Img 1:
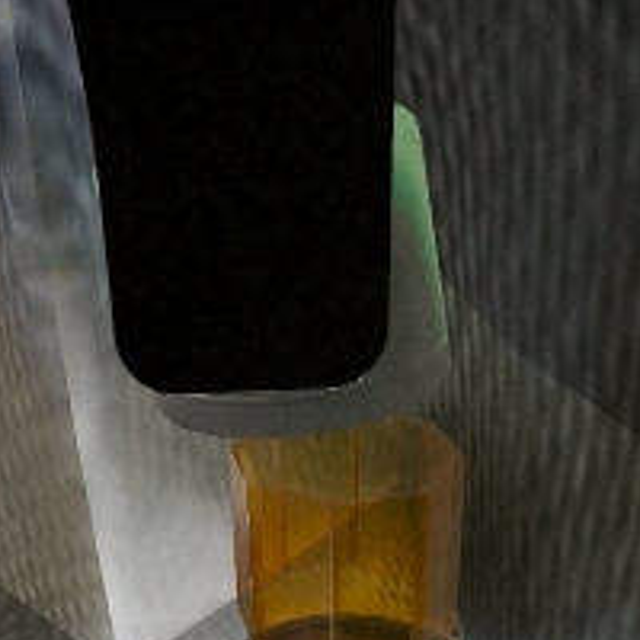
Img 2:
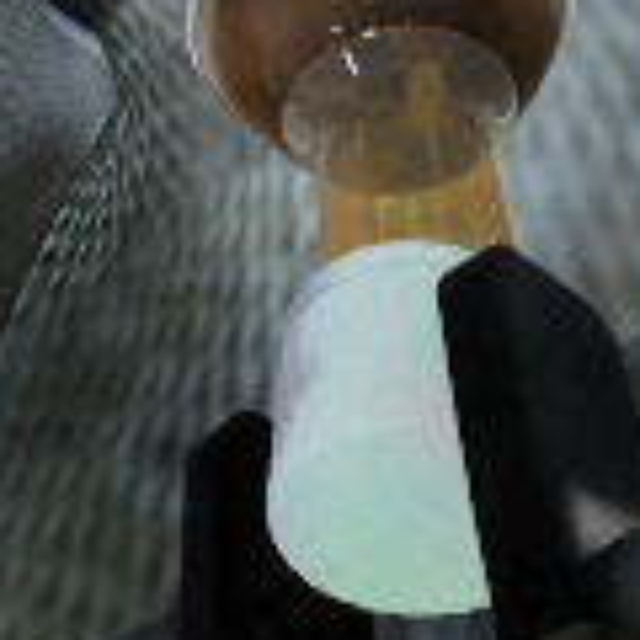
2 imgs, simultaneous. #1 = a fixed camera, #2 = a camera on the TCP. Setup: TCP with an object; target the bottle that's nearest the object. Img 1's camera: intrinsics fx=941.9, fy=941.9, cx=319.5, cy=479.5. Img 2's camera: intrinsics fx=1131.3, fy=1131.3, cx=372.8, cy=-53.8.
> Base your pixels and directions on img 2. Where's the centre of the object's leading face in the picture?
x=412, y=337
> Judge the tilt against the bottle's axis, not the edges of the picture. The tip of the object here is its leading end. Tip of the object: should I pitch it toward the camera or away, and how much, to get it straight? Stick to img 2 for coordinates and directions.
Toward, 5.8°
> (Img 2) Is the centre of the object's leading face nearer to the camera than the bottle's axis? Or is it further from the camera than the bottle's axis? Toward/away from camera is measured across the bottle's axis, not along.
nearer
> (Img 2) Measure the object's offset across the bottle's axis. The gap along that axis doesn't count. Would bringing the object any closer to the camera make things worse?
Yes
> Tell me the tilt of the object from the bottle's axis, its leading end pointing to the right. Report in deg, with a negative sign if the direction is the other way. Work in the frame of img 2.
4.4
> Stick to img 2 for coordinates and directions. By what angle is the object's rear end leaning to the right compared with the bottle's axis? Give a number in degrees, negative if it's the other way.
-4.4
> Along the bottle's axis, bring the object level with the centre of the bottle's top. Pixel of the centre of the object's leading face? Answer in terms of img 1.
x=303, y=450
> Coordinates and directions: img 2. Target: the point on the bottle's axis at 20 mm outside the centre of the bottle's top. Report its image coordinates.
x=448, y=445
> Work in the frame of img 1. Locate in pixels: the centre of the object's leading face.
x=301, y=377
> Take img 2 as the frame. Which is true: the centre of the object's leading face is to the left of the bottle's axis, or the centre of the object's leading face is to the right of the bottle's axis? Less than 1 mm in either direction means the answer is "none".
left
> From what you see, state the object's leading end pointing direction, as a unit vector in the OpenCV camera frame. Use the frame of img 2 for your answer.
[0.00, -0.50, 0.87]
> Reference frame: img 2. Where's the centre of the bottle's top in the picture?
x=426, y=296
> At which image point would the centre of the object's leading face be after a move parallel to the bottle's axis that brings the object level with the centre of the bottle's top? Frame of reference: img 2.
x=404, y=278
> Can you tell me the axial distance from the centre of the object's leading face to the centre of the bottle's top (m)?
0.008 m
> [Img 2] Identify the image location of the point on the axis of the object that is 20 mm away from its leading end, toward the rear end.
x=418, y=495
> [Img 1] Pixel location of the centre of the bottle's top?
x=345, y=450
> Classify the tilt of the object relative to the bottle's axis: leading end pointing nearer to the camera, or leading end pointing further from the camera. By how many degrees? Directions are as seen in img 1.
further, 0.6 degrees
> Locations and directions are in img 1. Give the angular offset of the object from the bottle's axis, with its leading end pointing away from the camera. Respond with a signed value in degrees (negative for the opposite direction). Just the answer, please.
0.6
